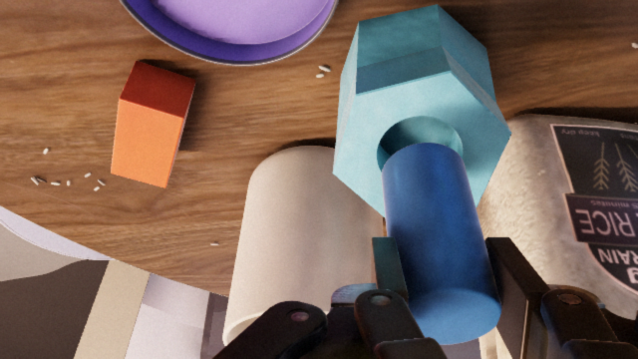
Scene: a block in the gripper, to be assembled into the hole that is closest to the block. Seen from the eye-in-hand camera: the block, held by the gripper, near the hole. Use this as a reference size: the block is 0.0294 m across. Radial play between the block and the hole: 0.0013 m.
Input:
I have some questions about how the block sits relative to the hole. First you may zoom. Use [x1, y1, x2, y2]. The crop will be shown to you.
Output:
[290, 30, 610, 350]
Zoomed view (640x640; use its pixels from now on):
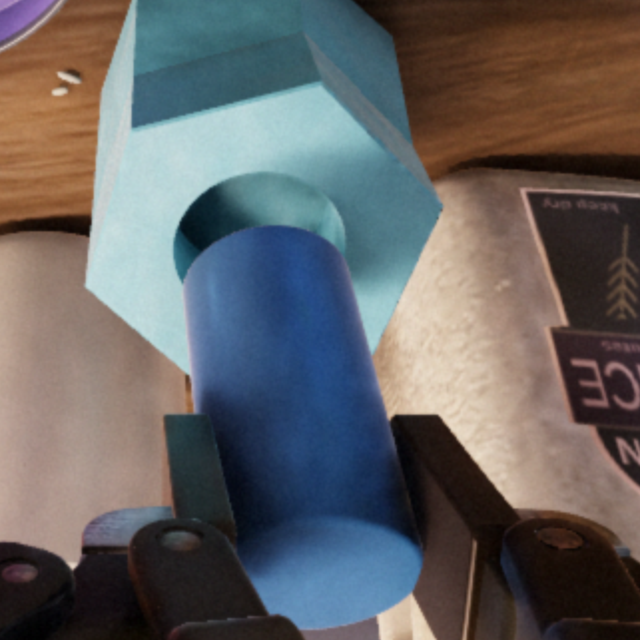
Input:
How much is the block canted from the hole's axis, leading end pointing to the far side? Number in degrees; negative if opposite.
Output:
-14
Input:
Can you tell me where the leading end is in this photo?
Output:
(264, 285)
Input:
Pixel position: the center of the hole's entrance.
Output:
(258, 249)
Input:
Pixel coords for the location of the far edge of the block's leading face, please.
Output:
(274, 340)
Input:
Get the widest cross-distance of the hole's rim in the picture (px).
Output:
173
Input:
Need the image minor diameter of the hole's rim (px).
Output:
148
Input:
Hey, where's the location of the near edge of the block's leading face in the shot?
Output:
(254, 224)
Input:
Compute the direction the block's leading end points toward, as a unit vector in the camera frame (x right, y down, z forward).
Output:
[0.01, -0.70, 0.71]
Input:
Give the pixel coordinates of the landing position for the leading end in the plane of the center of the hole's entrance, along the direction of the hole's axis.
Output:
(258, 250)
